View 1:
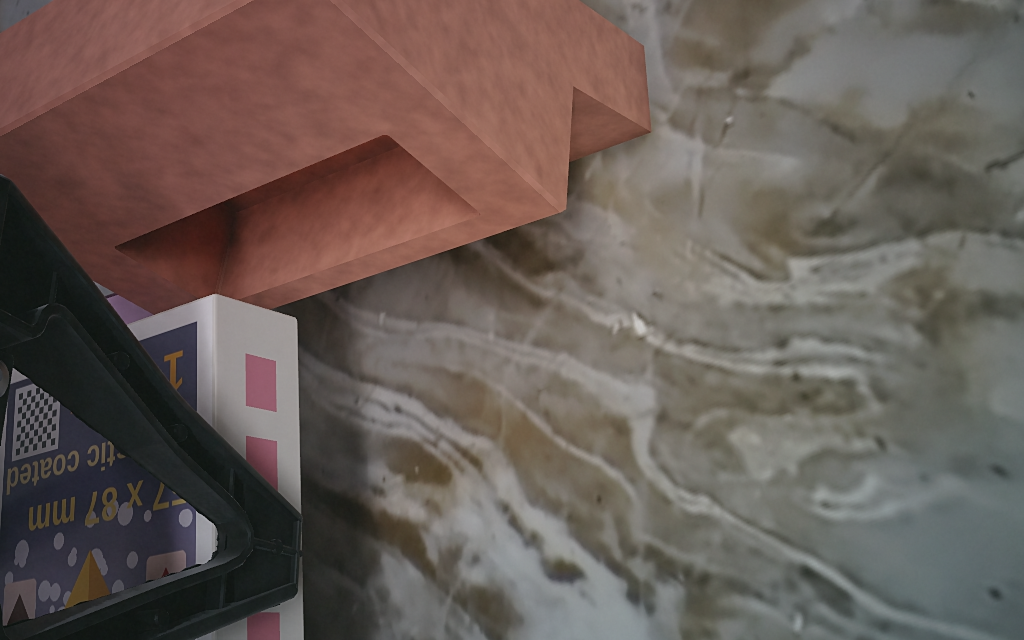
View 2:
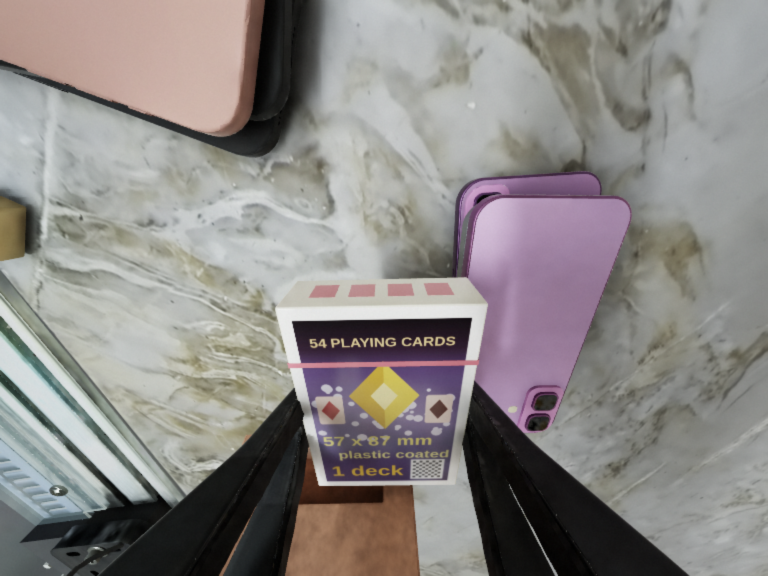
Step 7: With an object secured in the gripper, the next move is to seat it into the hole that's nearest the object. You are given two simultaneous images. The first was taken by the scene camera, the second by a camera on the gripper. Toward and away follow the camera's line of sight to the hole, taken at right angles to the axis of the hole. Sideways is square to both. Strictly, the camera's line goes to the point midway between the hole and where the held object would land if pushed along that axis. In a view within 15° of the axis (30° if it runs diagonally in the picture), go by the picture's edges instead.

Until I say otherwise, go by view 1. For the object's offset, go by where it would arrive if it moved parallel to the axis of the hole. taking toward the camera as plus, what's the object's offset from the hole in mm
-28 mm
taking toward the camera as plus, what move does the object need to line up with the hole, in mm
+28 mm
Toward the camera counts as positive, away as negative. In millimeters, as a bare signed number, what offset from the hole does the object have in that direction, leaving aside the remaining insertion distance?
-28
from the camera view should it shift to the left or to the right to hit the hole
to the right
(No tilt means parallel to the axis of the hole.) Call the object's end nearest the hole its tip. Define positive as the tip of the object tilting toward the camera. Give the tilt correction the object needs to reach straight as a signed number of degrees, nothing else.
-8
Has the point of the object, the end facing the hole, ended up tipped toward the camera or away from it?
Toward the camera
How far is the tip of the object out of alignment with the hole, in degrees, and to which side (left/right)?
12 degrees, left
